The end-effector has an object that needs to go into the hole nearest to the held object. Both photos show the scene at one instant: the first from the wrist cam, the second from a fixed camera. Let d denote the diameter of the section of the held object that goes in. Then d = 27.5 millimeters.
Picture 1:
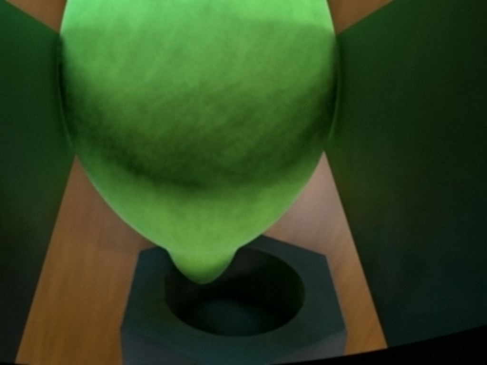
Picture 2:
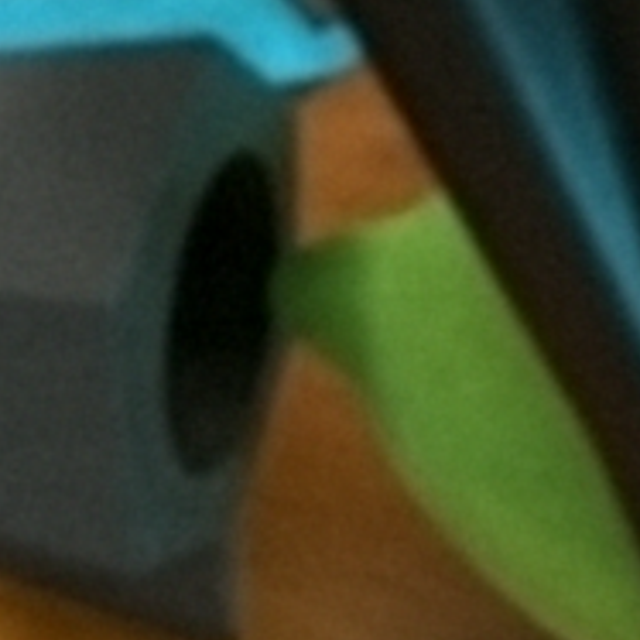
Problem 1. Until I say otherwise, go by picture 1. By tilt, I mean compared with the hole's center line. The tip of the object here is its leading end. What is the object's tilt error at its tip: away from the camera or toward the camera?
The tip is off by 8.9° toward the camera.
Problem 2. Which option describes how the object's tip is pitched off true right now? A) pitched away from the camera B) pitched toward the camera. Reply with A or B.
B
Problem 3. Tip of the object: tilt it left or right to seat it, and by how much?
Left by 1.9°
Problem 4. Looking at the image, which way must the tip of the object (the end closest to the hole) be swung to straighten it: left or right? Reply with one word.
left
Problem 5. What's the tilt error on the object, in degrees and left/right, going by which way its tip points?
1.9° right
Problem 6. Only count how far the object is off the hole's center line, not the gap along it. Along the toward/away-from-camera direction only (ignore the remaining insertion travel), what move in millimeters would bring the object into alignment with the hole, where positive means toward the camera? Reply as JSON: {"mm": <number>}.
{"mm": -0.7}
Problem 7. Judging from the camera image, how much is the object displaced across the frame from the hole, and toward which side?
6.3 mm toward the left
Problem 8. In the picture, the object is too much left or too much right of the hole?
Too much left
